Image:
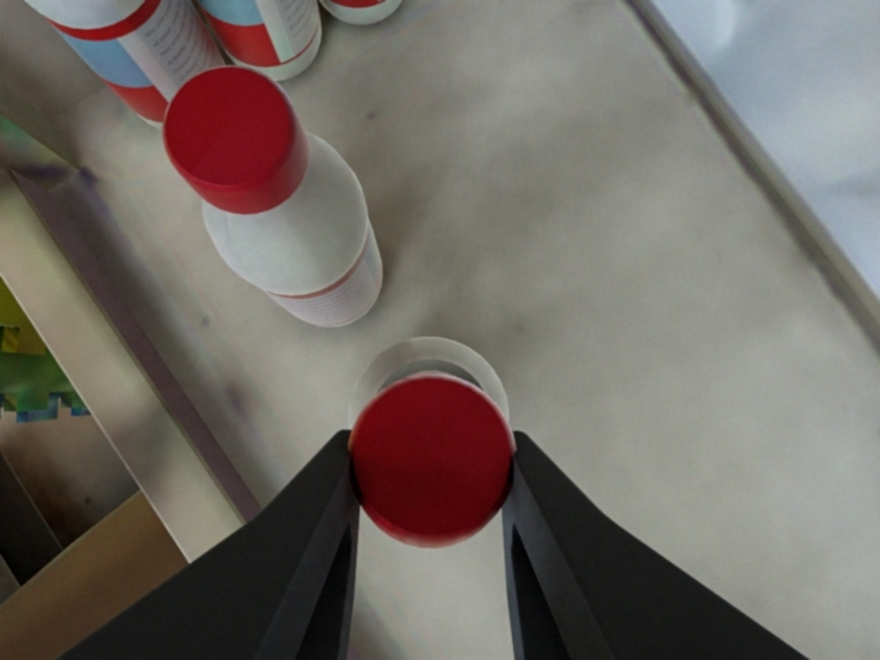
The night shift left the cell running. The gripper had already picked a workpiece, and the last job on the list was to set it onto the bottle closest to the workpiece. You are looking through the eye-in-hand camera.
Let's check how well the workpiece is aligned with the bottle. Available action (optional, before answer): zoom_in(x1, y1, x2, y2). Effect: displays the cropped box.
zoom_in(250, 260, 580, 590)
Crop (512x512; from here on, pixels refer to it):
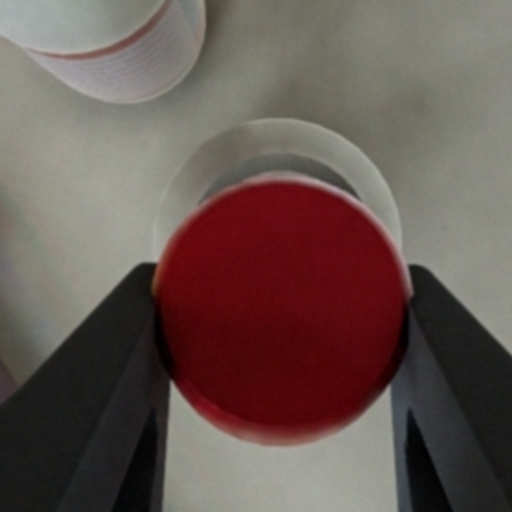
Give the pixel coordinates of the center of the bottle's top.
(281, 246)
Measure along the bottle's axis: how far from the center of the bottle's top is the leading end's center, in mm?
Unclear from nearly end-on: about 2 to 16 mm. A look from the side would settle it.
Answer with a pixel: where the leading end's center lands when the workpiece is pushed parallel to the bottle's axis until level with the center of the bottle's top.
(280, 314)
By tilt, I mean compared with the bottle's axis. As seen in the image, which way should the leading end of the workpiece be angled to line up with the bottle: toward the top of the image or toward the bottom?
top
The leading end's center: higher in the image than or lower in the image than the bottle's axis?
Lower
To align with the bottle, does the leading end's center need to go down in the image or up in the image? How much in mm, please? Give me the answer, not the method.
7.6 mm up
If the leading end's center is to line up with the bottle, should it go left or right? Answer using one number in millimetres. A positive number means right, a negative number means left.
+0.1
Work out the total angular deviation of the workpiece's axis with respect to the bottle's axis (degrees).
12
